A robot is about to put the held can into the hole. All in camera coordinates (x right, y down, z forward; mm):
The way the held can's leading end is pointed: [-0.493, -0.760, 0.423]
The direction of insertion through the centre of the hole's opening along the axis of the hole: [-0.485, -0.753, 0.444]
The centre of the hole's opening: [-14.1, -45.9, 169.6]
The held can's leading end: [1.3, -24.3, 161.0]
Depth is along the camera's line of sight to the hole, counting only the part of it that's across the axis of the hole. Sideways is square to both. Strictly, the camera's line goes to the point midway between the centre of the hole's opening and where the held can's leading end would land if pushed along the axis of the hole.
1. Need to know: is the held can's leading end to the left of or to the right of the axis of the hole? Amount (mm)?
right, 0.8 mm
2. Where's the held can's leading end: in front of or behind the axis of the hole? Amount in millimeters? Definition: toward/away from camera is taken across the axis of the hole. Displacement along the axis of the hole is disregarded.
behind, 4.2 mm
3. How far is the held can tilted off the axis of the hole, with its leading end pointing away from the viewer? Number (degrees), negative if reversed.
-1.3
